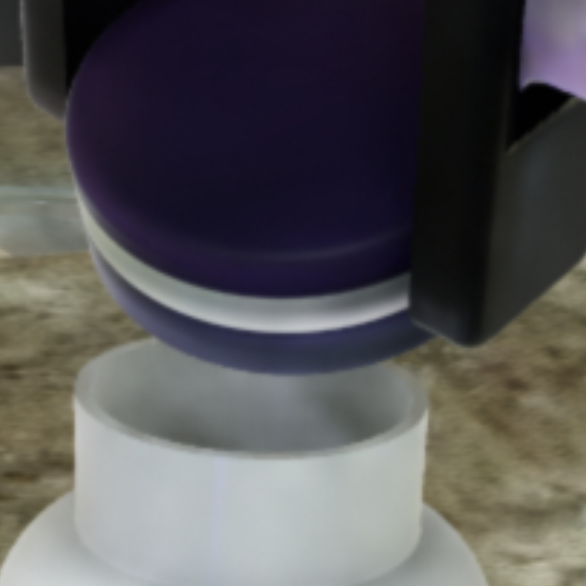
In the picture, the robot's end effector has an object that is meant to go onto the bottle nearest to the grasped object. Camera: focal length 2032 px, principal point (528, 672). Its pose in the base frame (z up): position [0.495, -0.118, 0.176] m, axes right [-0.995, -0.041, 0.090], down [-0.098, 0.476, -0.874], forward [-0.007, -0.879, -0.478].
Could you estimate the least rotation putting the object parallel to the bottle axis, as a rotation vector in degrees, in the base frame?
[30, -3, 0]
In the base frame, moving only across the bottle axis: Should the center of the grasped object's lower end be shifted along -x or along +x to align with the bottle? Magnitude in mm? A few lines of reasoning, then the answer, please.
Move right ≈ -4.3 mm, along [-0.99, -0.14, 0.00]
Move to the far side ≈ -0.2 mm, along [0.14, -0.99, 0.00]
x: -4.3 × -0.99 + -0.2 × 0.14 = 4.2 mm
Final answer: 4.2 mm +x
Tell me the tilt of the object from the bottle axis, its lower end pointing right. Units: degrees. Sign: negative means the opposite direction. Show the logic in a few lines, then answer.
Lower end at (305, 213)
10 mm back along its center line: (295, 132)
If it were straight, that would be at (309, 105)
The difference has a component of 13.3 px left
At about 11.21 px/mm, that's 13.3 / 11.21 = 1.2 mm
Its upper end leans asin(1.2 / 10) = 7° that way, so its lower end points right
Final answer: 7
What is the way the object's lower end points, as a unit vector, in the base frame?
[-0.05, -0.50, -0.87]
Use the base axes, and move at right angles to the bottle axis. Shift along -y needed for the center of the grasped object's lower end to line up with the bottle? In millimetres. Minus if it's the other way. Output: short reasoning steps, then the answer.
Move right ≈ -4.3 mm, along [-0.99, -0.14, 0.00]
Move to the far side ≈ -0.2 mm, along [0.14, -0.99, 0.00]
y: -4.3 × -0.14 + -0.2 × -0.99 = 0.8 mm
Final answer: -0.8
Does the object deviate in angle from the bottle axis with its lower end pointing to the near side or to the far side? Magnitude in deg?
29° to the far side
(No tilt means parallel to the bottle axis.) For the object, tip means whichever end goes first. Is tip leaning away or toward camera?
away
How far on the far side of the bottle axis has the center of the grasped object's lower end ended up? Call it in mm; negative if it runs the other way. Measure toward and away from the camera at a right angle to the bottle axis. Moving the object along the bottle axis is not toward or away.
0.2
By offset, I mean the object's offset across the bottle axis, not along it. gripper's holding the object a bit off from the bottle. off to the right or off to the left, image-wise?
to the right
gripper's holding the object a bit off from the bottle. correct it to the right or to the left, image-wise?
to the left
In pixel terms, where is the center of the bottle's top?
(253, 390)
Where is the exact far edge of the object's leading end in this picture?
(295, 65)
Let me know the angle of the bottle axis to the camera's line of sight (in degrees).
69
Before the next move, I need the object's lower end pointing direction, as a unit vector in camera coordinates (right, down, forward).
[-0.01, 0.53, 0.85]
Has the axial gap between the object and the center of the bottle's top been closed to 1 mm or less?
No
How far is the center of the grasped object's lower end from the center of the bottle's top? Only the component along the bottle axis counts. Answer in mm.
17.7 mm
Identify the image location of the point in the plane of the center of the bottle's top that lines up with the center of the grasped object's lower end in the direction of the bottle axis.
(298, 391)
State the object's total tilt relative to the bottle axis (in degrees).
30
